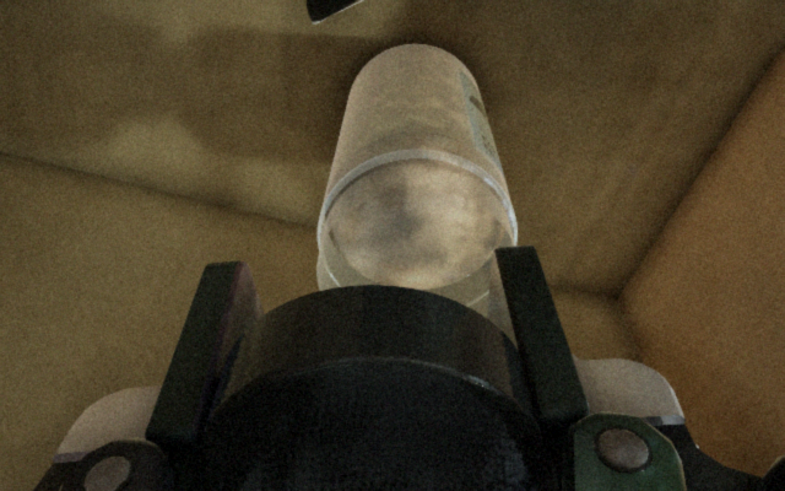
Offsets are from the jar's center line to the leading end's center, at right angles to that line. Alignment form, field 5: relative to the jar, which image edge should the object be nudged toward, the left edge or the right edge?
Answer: Right edge
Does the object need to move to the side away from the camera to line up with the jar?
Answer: Yes
